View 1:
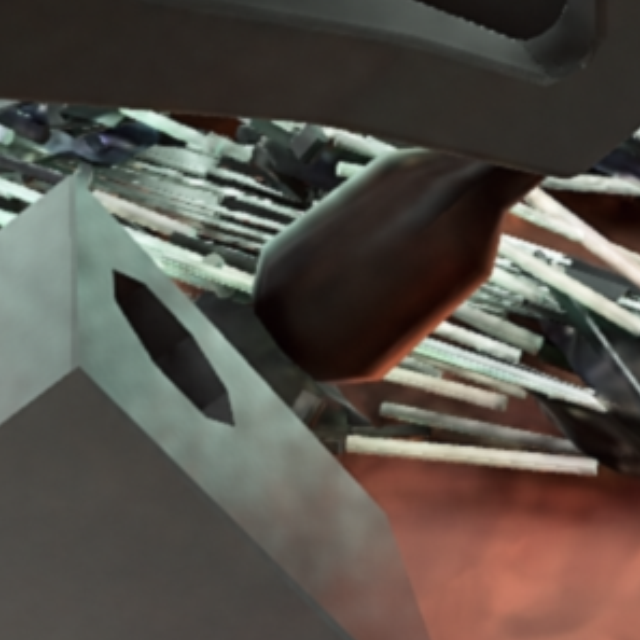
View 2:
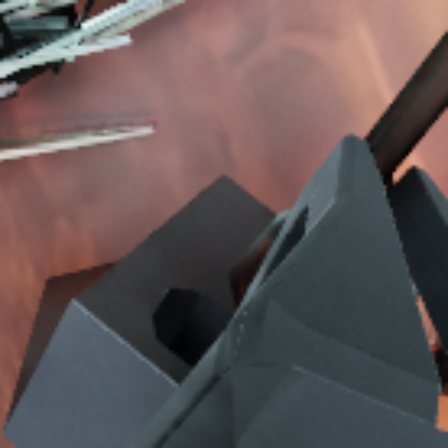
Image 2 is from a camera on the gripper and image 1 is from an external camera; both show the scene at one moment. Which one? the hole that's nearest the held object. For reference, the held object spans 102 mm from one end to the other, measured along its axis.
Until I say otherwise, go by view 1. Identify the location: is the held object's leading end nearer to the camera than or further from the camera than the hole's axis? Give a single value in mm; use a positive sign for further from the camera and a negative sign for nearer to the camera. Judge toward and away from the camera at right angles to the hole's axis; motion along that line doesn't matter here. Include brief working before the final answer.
View 1: leading end at (291, 339), hole at (174, 348)
View 2: leading end at (261, 304), hole at (198, 328)
Let g be the gap along the axis, d the offset away from view 1's camera, and s the offset downward in view 1
s ≈ 6.4 mm
In view 1 it looks 9.9 mm out along the axis: 0.97 g + 0.24 d - 0.01 s = 9.9
In view 2 it looks 7.4 mm across the axis (right is positive): -0.86 d + 0.51 s = 7.4
Solving: g = 11.5 mm, d = -4.8 mm
=> -4.8
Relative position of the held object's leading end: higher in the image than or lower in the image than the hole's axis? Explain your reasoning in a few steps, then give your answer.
Leading end at (291, 339), hole at (174, 348)
Gap along the axis ≈ 11.4 mm
Pushed straight in, it lands at (203, 404)
Its miss has a component of 62.4 px toward the bottom of the picture
Scale that way ≈ 9.74 px/mm
Offset = 62.4 / 9.74 = 6.4 mm
=> Lower
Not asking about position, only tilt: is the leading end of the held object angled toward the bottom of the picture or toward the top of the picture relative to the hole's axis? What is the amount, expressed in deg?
4° down
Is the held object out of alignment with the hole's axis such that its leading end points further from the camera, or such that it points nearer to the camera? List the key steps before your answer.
If it were straight, the held object would be seen about 80° from end-on
It's seen about 76° from end-on
Its tail end leans 80 - 76 = 4° nearer to the camera, so its leading end points further from the camera
=> Further
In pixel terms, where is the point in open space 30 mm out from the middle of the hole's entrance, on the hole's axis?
(404, 176)
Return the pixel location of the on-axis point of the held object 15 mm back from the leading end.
(403, 243)
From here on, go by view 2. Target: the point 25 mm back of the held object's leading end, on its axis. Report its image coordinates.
(324, 225)
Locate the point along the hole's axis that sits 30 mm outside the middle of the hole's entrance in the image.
(267, 225)
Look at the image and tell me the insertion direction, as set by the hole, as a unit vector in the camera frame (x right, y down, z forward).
[-0.49, 0.71, 0.50]
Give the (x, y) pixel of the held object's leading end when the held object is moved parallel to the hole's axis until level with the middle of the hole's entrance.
(235, 340)
